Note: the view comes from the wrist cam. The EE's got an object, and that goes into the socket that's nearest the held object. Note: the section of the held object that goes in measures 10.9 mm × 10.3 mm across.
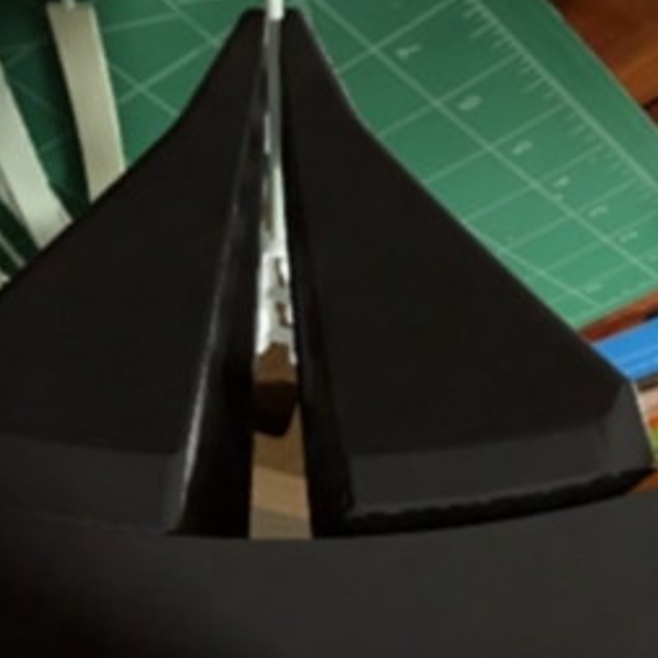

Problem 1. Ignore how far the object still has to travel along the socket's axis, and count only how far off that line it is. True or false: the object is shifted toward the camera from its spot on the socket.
False
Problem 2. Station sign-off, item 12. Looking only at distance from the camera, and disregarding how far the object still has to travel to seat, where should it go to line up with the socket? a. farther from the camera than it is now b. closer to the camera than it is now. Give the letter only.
b
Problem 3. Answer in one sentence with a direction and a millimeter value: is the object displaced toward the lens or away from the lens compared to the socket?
It is displaced 5.4 mm away from the lens.
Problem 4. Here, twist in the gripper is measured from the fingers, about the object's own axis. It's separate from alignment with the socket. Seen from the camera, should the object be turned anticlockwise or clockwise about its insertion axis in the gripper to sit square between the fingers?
Anticlockwise
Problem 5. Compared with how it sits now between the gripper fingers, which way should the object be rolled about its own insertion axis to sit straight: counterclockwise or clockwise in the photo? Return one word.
counterclockwise
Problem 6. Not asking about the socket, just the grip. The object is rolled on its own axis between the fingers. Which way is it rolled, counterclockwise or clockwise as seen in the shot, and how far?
Clockwise, 23°
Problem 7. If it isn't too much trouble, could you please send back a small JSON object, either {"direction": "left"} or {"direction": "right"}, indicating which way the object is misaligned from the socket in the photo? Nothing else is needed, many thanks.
{"direction": "right"}
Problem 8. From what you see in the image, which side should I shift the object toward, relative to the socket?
The left
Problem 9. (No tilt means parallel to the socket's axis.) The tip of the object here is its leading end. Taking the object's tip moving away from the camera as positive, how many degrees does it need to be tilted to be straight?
12°
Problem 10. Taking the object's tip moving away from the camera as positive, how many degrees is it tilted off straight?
-12°
